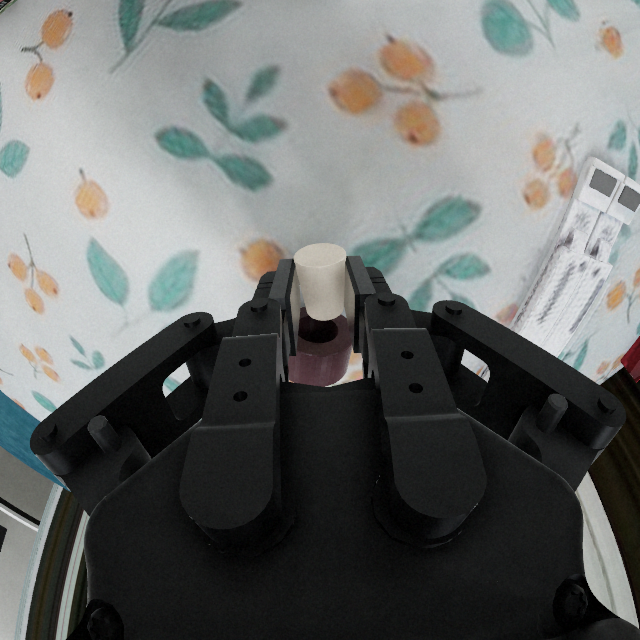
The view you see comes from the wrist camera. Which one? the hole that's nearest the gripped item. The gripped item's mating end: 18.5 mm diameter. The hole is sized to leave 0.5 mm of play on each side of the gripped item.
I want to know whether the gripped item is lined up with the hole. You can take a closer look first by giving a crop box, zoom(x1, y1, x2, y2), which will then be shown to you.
zoom(240, 210, 400, 370)
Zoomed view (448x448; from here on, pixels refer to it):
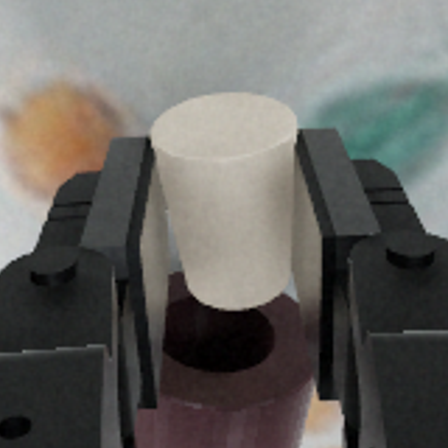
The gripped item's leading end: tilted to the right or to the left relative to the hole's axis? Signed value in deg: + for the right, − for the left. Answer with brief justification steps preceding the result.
Leading end at x=238, y=278
20 mm back along its center line: x=227, y=165
If it were straight, that would be at x=254, y=163
The difference has a component of 26.6 px to the left
At about 7.12 px/mm, that's 26.6 / 7.12 = 3.7 mm
Its tail end leans asin(3.7 / 20) = 11° that way, so its leading end points to the right
Answer: +11
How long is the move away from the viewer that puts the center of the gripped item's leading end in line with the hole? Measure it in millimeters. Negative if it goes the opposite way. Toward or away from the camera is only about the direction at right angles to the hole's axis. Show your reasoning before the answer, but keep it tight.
Leading end at x=238, y=278, hole at x=214, y=331
Gap along the axis ≈ 10.0 mm
Pushed straight in, it lands at x=231, y=328
Its miss has a component of 5.2 px away from the viewer
Scale that way ≈ 3.89 px/mm
Offset = 5.2 / 3.89 = 1.3 mm
Answer: -1.3
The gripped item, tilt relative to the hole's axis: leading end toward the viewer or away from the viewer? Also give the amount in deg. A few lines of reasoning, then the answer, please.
If it were straight, the gripped item would be seen about 55° from end-on
It's seen about 52° from end-on
Its tail end leans 55 - 52 = 3° toward the viewer, so its leading end points away from the viewer
Answer: Away, 3°
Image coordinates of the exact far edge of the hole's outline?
x=219, y=295
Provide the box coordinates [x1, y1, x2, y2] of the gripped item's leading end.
[186, 247, 290, 311]
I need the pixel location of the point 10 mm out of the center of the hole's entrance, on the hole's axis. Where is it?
x=221, y=280
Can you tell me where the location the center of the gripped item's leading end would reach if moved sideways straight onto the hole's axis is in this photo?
x=221, y=280
